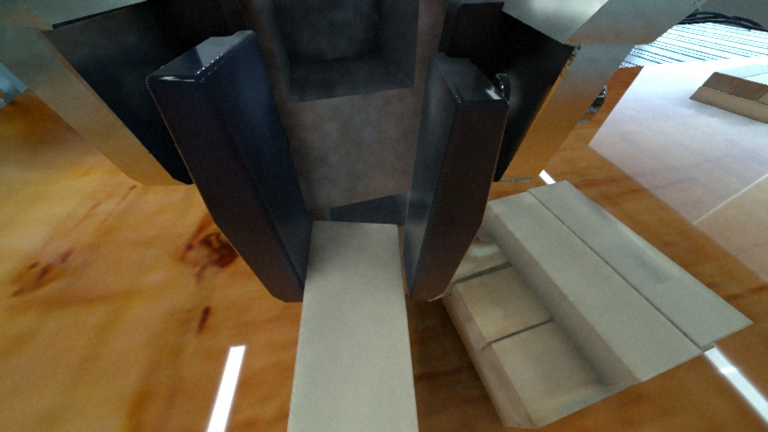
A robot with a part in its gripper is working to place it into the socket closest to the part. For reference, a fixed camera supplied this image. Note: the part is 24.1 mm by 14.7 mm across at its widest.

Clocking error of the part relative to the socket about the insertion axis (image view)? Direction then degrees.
CW 11 deg

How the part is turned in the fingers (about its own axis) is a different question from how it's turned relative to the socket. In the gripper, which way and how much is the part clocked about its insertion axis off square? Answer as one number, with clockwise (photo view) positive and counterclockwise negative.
10°

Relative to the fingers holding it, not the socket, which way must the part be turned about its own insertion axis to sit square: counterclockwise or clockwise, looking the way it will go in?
Counterclockwise

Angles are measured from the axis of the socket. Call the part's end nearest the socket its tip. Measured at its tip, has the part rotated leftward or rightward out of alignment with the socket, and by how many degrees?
Rightward, 13°

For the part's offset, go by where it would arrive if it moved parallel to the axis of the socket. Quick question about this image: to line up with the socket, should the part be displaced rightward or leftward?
It should be displaced rightward.

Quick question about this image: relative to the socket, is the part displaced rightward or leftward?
It's displaced leftward.

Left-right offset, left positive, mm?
6 mm

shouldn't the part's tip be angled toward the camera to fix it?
no
